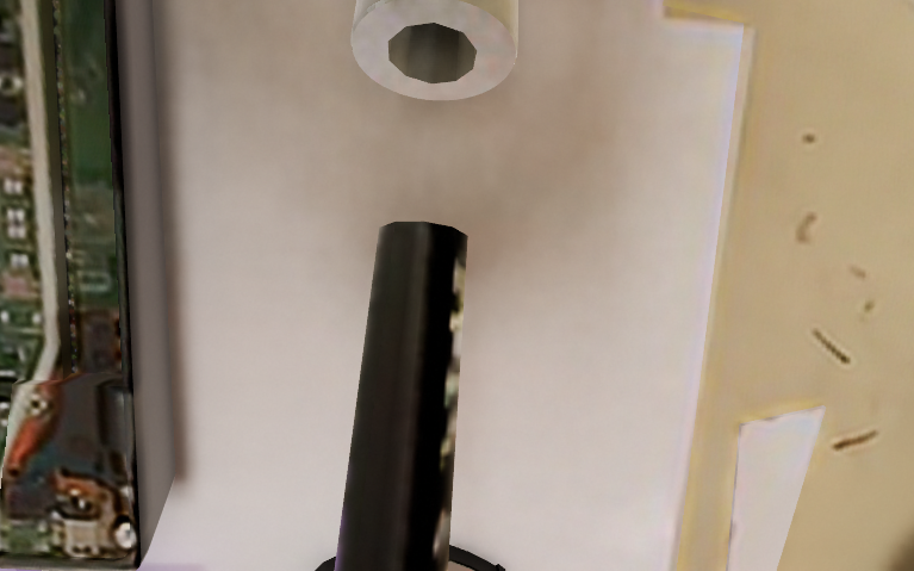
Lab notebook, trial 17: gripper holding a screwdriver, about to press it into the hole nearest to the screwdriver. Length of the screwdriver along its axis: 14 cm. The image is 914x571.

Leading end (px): (424,233)
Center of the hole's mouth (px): (433,55)
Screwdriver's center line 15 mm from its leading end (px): (410,383)
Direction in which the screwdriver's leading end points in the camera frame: [0.09, -0.96, 0.28]
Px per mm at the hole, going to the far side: 5.1
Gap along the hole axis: 23 mm
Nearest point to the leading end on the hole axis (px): (418,233)
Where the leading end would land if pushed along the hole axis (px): (439,55)
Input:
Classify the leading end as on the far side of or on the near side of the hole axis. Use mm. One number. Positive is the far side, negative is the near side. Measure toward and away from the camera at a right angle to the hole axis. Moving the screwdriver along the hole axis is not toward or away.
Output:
0
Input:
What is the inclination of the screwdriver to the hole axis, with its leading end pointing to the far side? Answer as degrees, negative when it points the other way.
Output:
-7
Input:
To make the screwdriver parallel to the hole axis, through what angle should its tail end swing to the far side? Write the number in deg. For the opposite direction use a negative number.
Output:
-7
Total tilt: 7 deg
